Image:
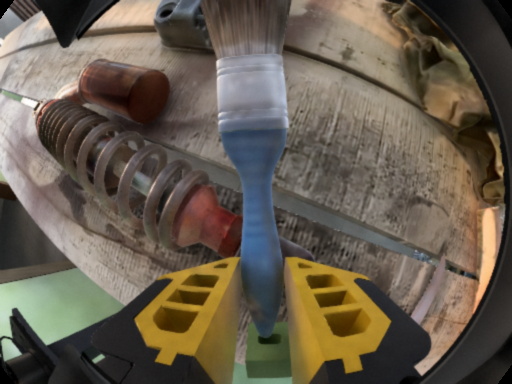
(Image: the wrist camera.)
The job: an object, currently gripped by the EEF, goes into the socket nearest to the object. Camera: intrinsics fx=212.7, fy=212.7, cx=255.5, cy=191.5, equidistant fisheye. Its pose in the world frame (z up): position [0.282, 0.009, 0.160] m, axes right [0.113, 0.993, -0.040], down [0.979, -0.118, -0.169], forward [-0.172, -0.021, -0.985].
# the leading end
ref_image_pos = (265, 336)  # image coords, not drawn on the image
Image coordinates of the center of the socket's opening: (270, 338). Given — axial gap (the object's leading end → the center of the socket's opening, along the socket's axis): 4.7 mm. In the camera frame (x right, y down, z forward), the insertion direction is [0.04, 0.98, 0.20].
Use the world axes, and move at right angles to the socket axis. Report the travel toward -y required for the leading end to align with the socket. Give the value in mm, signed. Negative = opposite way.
-2.5
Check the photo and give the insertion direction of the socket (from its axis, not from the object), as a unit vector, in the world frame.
[0.93, -0.08, -0.36]
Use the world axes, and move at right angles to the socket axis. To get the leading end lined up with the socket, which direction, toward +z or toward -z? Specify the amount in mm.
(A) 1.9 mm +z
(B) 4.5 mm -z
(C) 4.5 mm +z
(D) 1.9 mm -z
D
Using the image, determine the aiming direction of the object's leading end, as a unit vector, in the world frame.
[0.95, -0.06, -0.30]
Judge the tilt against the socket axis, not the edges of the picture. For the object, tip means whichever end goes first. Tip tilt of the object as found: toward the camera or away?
As found, the tip is tilted 4° toward the camera.
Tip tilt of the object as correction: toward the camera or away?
As correction, the tip should be tilted 4° away from the camera.
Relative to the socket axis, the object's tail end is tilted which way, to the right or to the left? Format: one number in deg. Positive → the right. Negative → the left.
-1
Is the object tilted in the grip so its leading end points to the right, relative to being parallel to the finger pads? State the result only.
Yes
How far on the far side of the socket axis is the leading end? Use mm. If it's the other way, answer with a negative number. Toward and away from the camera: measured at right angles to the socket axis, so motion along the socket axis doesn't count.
-2.0
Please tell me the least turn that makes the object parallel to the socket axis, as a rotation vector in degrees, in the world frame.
[0, 4, -1]
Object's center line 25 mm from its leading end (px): (263, 302)
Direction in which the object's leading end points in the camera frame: [0.06, 0.99, 0.13]
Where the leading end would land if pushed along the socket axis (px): (265, 341)
